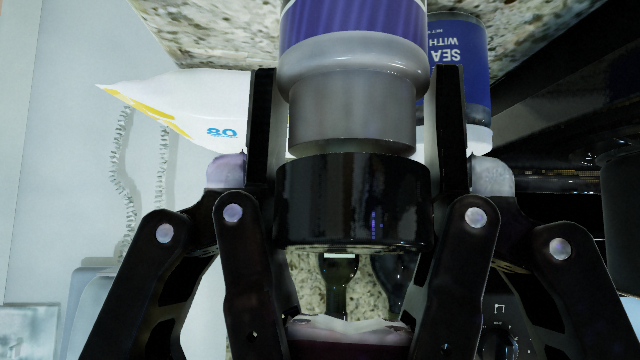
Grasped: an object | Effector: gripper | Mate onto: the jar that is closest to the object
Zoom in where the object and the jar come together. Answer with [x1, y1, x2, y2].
[190, 30, 460, 300]
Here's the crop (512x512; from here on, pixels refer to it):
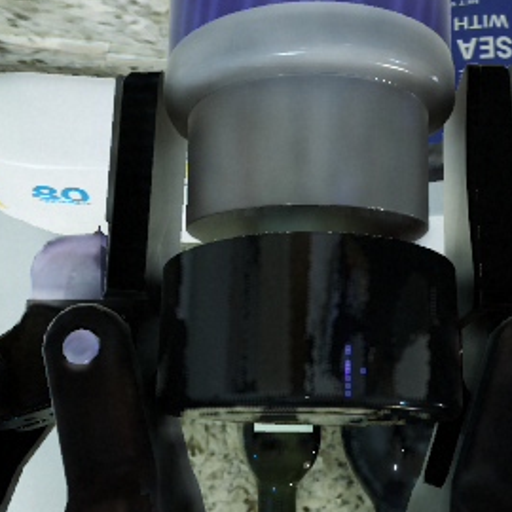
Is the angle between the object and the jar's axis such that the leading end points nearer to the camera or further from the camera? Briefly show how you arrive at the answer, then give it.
If it were straight, the object would be seen about 82° from end-on
It's seen about 75° from end-on
Its back end leans 82 - 75 = 7° nearer to the camera, so its leading end points further from the camera
So: Further
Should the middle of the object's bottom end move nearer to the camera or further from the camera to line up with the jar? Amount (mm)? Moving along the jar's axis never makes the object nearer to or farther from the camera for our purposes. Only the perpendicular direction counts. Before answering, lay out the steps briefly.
Leading end at (306, 278), jar at (305, 234)
Gap along the axis ≈ 7.4 mm
Pushed straight on, it lands at (306, 231)
Its miss has a component of 3.0 px nearer to the camera
Scale that way ≈ 1.29 px/mm
Offset = 3.0 / 1.29 = 2.3 mm
So: 2.3 mm further
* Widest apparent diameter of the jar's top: 245 px
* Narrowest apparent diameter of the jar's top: 51 px
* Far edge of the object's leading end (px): (305, 309)
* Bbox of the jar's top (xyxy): [185, 204, 430, 255]
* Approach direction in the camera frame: [0.02, -0.99, 0.13]
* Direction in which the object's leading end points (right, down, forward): [0.02, -0.97, 0.25]
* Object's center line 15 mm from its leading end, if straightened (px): (305, 374)
